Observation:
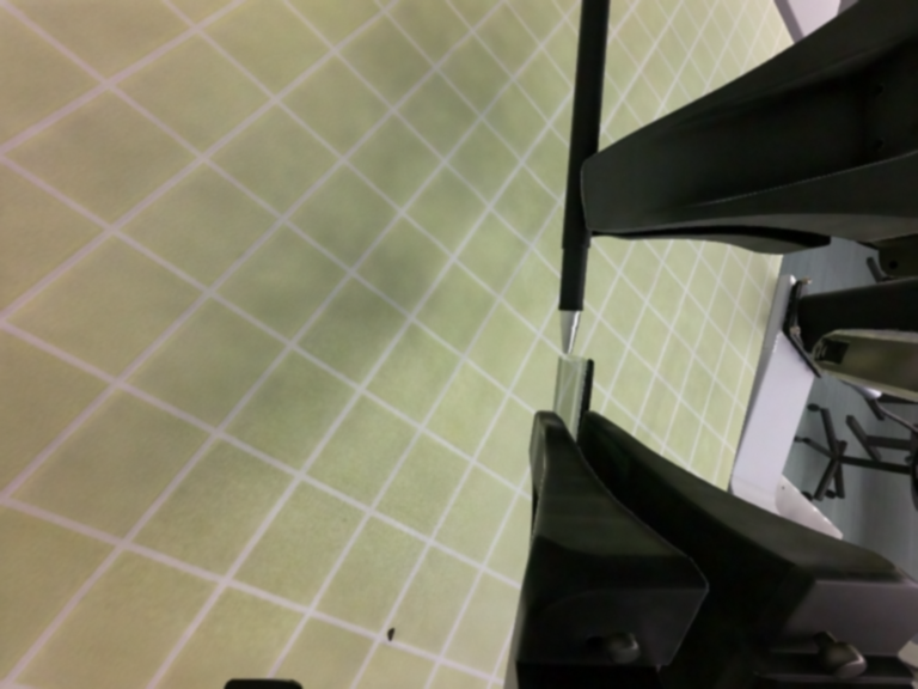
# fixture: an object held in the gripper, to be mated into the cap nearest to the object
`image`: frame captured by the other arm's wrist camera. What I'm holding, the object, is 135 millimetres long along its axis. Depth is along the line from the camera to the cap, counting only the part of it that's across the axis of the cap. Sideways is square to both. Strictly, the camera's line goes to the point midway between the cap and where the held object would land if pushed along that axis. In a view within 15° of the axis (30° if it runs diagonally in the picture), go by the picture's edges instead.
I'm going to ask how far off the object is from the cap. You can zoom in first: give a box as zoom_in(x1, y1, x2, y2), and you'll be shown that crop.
zoom_in(520, 270, 640, 390)
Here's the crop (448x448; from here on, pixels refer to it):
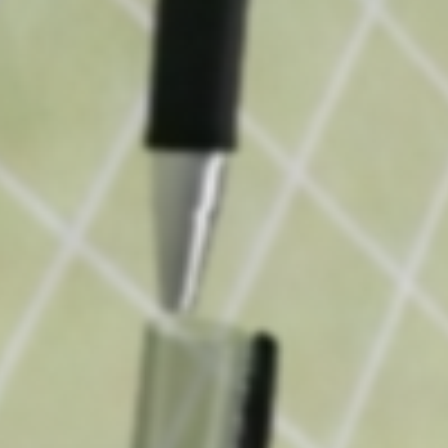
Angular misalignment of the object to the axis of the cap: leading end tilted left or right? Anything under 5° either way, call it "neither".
neither
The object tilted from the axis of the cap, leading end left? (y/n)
No
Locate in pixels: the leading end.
[176, 311]
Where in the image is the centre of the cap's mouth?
[196, 329]
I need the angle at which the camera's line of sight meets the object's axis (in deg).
80.8°
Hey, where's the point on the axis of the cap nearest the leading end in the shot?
[198, 314]
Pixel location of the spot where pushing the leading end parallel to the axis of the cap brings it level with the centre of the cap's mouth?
[174, 326]
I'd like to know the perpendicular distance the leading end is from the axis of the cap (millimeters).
2.1 mm
